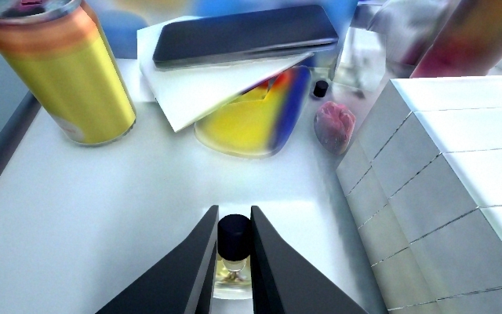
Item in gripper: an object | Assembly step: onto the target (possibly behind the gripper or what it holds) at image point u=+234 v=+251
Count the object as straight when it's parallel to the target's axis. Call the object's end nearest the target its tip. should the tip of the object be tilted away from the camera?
yes
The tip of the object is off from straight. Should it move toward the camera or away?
away
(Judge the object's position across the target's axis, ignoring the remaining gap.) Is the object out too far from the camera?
No
